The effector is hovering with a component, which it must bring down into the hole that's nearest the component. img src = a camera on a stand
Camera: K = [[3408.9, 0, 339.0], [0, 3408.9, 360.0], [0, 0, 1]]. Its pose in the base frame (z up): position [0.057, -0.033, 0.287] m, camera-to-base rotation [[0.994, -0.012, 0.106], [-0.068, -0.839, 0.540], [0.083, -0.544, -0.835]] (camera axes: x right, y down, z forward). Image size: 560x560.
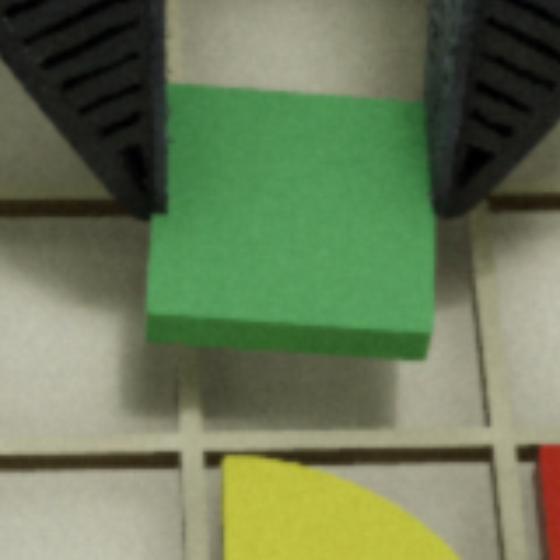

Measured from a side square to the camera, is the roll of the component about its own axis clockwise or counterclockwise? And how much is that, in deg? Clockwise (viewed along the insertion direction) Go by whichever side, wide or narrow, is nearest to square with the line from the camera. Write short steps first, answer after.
Across its bottom, its midline runs from (151, 224) to (429, 244)
Square to the camera, that would run from (152, 216) to (429, 252)
So it's rolled about 4° counterclockwise
So: Counterclockwise, 4 degrees
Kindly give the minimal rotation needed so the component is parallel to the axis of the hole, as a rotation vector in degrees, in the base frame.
[-1, 0, 0]
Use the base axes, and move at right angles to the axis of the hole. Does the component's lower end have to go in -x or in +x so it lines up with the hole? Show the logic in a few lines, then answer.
Move right ≈ 5.5 mm, along [0.98, -0.17, 0.00]
Move away from the camera ≈ 2.3 mm, along [0.17, 0.98, 0.00]
x: 5.5 × 0.98 + 2.3 × 0.17 = 5.8 mm
So: +x
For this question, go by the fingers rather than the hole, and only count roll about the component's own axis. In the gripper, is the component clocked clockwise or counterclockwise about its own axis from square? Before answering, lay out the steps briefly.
Across its bottom, its midline runs from (151, 224) to (429, 244)
Square in the fingers, that would run from (151, 235) to (429, 233)
So it's rolled about 5° clockwise
So: Clockwise
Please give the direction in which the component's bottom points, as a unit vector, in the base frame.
[0.00, 0.01, -1.00]
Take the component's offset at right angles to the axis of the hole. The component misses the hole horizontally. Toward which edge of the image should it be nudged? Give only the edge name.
right
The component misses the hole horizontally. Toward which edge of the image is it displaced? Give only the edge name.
left
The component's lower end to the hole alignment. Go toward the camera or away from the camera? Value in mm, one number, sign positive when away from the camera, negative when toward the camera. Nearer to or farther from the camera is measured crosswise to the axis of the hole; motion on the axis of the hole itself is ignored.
2.3
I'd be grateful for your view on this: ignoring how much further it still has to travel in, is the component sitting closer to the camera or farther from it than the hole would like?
closer
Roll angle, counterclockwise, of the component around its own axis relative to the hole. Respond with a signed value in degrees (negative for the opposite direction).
-6
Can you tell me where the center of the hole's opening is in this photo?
(337, 310)
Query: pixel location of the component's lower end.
(291, 234)
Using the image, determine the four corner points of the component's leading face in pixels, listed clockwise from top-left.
(159, 112), (431, 132), (427, 361), (143, 341)
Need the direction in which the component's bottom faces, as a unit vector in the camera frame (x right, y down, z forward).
[-0.08, 0.53, 0.84]
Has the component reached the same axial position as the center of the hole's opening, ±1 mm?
No
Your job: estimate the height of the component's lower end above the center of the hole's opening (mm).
14.9 mm
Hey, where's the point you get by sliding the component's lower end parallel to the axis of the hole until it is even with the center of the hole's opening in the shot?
(280, 321)
